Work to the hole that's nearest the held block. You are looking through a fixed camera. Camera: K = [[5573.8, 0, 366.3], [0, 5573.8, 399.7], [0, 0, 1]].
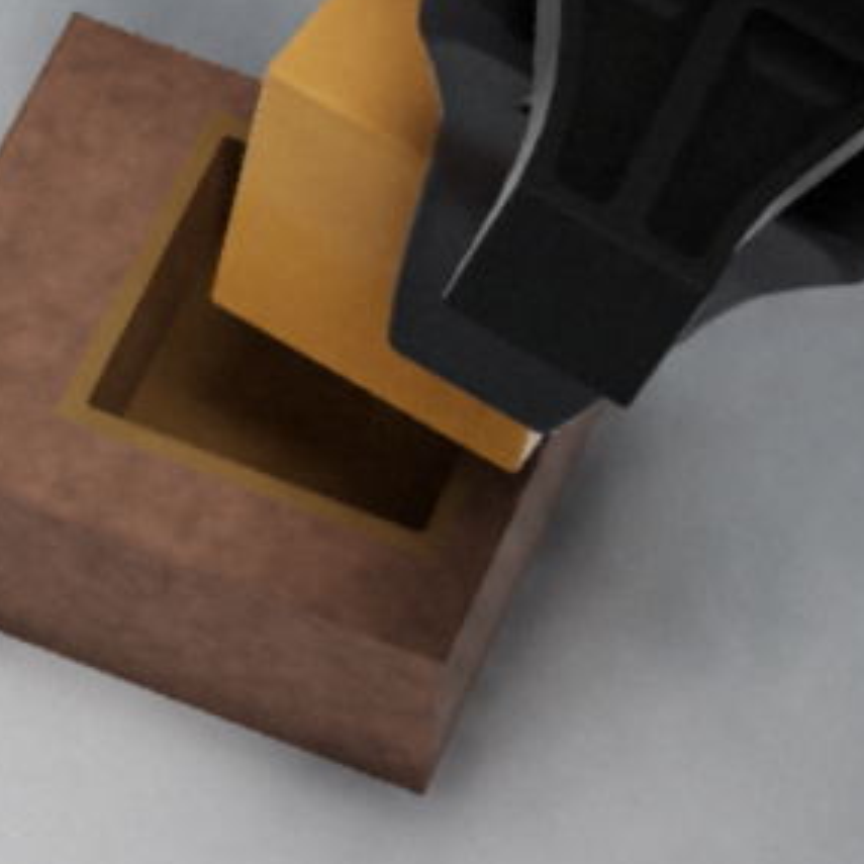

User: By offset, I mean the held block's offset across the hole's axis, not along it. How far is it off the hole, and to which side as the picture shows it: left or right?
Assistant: 13.2 mm to the right

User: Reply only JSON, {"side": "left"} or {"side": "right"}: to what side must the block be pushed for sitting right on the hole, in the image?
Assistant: {"side": "left"}

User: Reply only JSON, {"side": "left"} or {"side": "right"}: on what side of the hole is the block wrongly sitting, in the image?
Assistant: {"side": "right"}

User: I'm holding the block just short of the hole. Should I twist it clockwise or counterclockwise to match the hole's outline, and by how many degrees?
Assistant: Counterclockwise, 8.6 degrees.

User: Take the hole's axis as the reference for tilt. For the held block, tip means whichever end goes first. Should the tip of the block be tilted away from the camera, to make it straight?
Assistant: Yes

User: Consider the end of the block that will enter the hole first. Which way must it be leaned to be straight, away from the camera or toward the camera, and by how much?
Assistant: Away from the camera, 6.0°

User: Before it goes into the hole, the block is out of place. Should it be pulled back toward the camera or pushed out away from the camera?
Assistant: Pulled back

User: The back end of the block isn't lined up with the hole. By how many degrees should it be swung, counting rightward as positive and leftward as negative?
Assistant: -5.7°
